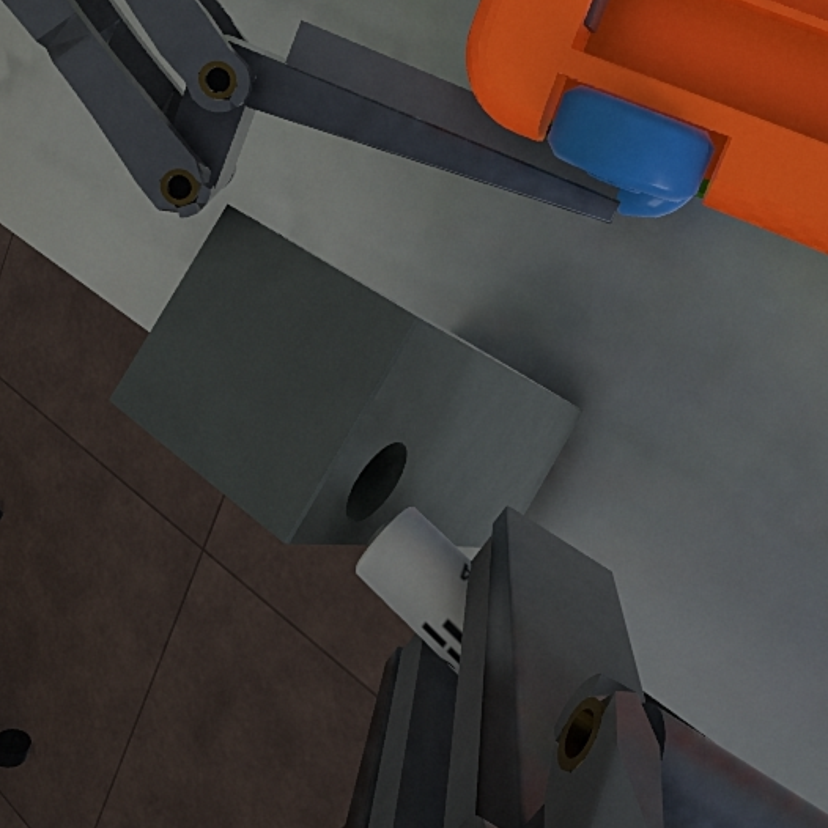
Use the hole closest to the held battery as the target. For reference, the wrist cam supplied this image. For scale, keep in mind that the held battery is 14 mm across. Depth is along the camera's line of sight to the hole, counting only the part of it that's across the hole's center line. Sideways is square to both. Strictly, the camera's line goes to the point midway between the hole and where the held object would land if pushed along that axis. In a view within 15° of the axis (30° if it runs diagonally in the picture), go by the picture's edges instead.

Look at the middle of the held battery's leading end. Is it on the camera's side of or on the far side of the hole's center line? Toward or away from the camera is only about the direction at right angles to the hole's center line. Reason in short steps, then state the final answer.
Leading end at (378, 532), hole at (377, 482)
Gap along the axis ≈ 3.6 mm
Pushed straight in, it lands at (362, 520)
Its miss has a component of 9.4 px away from the camera
Scale that way ≈ 2.39 px/mm
Offset = 9.4 / 2.39 = 3.9 mm
=> far side

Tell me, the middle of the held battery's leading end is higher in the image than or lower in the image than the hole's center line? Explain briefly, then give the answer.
Leading end at (378, 532), hole at (377, 482)
Gap along the axis ≈ 3.6 mm
Pushed straight in, it lands at (362, 520)
Its miss has a component of 39.8 px down in the image
Scale that way ≈ 6.2 px/mm
Offset = 39.8 / 6.2 = 6.4 mm
=> lower

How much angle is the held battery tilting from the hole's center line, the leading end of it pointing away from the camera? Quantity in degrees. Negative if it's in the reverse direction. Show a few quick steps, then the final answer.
If it were straight, the held battery would be seen about 68° from end-on
It's seen about 82° from end-on
Its tail end leans 82 - 68 = 14° away from the camera, so its leading end points towards the camera
=> -14
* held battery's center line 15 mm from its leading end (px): (445, 597)
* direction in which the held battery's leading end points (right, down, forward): [-0.74, -0.61, 0.28]
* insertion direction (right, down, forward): [-0.77, -0.43, 0.47]
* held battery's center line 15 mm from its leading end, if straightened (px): (448, 586)
